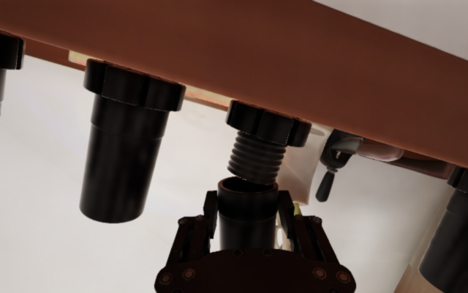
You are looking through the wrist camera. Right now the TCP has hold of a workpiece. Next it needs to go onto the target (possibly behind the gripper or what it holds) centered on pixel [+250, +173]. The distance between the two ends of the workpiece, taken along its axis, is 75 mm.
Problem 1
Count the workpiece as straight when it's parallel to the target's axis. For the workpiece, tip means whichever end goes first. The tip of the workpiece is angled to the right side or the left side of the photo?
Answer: It is angled to the left side.
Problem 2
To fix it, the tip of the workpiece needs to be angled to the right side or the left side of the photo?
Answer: It needs to be angled to the right side.
